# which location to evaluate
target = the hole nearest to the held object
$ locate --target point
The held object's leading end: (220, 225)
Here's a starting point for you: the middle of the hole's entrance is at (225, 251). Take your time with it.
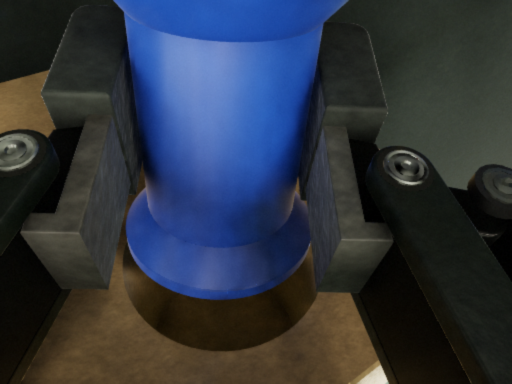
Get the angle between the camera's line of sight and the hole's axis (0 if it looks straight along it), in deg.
33
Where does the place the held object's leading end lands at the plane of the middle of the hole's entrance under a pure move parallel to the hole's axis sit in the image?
(221, 236)
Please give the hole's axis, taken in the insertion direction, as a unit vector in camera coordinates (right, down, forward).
[-0.06, 0.66, 0.75]
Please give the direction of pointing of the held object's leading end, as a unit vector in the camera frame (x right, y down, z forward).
[-0.07, 0.77, 0.63]
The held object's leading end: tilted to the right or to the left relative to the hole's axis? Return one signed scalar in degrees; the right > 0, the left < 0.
-1
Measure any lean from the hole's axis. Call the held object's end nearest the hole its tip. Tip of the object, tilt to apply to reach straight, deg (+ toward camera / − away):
-9°
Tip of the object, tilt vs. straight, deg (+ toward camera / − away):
9°
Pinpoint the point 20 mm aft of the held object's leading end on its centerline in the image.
(223, 127)
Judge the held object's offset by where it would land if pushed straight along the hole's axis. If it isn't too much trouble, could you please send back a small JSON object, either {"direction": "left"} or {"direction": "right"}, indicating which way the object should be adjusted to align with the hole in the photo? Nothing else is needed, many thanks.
{"direction": "right"}
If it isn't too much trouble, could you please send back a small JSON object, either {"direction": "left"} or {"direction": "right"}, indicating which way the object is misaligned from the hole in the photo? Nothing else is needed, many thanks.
{"direction": "left"}
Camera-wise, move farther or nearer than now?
Nearer
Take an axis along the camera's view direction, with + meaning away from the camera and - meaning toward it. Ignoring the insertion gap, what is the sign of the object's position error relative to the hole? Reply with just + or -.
+
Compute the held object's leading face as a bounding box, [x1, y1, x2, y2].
[127, 171, 310, 300]
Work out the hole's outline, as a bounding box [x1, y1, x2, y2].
[122, 179, 323, 350]
